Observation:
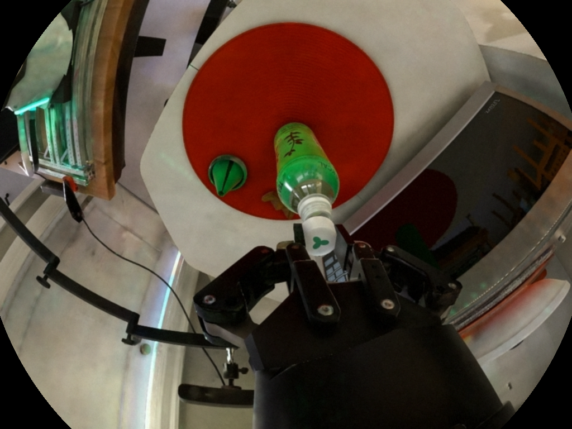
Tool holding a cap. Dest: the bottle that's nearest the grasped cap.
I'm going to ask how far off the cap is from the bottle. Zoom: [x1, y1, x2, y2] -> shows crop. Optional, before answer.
[270, 170, 370, 270]
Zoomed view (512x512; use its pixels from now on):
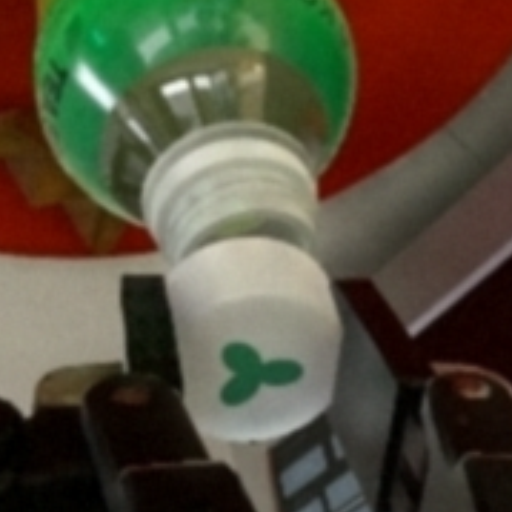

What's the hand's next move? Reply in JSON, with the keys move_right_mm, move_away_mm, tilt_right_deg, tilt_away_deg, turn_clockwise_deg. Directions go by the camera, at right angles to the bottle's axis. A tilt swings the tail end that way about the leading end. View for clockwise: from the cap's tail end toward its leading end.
{"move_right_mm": 3.2, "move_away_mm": -2.0, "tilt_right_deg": 1, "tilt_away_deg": 9, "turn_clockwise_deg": 0}
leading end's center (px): [242, 311]
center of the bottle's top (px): [249, 266]
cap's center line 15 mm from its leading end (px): [254, 368]
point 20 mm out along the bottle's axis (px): [273, 352]
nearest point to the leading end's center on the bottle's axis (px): [258, 298]
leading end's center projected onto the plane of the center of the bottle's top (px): [234, 279]
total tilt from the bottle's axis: 9.5°
